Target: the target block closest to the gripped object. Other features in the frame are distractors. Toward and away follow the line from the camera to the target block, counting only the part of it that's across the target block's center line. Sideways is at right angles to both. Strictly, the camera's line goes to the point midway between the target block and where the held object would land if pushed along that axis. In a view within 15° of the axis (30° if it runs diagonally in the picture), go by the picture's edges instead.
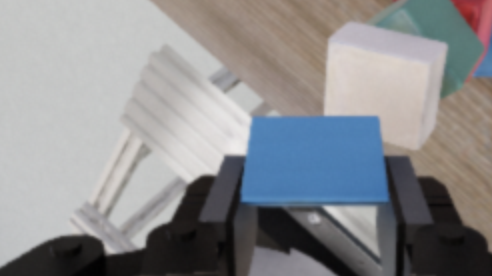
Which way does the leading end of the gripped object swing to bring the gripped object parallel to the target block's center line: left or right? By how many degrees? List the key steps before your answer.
Leading end at (316, 160)
20 mm back along its center line: (315, 219)
If it were straight, that would be at (276, 206)
The difference has a component of 38.1 px right
At about 4.6 px/mm, that's 38.1 / 4.6 = 8.3 mm
Its back end leans asin(8.3 / 20) = 25° that way, so its leading end points left
Final answer: 25° right
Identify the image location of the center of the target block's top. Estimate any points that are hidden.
(372, 96)
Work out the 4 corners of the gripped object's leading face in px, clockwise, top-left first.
(251, 113), (379, 112), (375, 203), (259, 203)
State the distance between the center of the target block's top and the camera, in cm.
19.3 cm
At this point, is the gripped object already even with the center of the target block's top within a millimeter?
No
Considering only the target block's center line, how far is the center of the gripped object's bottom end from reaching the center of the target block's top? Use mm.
36.2 mm
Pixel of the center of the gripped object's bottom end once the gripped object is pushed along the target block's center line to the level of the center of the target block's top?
(373, 95)
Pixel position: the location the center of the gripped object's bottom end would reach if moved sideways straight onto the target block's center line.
(315, 160)
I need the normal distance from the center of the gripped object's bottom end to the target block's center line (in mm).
0.3
